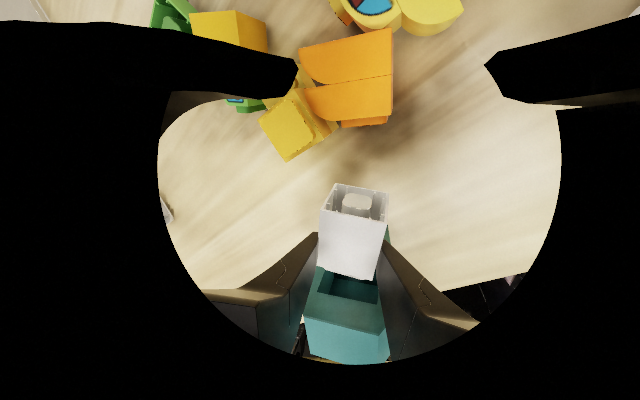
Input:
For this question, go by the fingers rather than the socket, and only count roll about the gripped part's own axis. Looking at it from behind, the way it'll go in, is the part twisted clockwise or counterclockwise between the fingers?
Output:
clockwise
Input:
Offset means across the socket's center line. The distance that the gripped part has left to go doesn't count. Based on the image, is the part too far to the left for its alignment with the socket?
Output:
Yes
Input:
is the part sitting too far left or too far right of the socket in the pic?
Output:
too far left
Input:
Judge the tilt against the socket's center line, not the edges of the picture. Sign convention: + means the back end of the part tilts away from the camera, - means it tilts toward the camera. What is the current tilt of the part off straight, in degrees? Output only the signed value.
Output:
-3
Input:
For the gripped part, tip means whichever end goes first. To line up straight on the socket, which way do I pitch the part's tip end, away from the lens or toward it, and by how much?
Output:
Toward the lens, 3°
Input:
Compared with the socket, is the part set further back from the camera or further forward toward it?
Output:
Further back
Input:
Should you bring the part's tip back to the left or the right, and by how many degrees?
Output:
The right, 8°
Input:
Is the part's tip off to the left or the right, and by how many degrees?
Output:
The left, 8°
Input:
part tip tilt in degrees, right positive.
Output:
-8
